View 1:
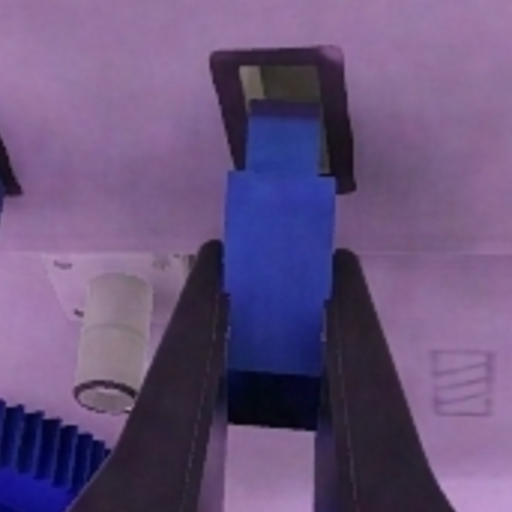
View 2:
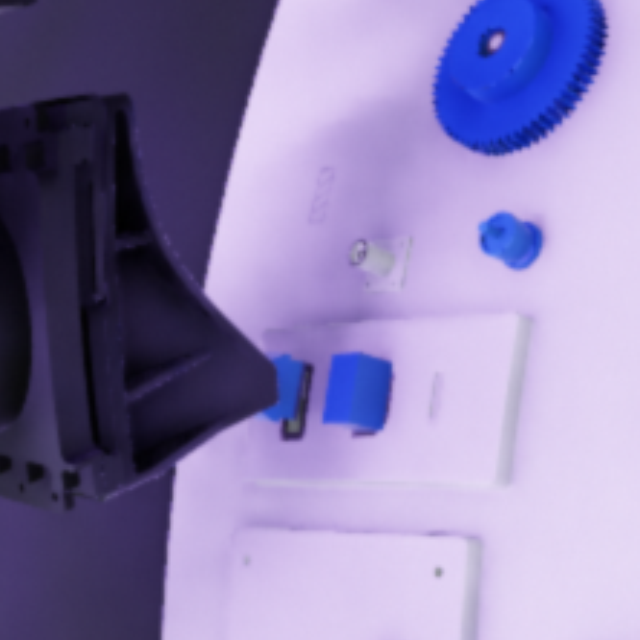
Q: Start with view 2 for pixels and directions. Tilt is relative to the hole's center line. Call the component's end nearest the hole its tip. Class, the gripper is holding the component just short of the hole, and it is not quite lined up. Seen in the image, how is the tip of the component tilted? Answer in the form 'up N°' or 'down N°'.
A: up 4°
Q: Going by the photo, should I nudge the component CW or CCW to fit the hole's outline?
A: Nudge it 7° CCW.
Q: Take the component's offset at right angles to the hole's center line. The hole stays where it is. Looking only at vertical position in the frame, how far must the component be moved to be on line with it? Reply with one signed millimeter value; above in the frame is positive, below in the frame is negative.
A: -3.6 mm
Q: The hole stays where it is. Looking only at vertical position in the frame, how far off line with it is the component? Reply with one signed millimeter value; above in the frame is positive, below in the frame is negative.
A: +3.6 mm
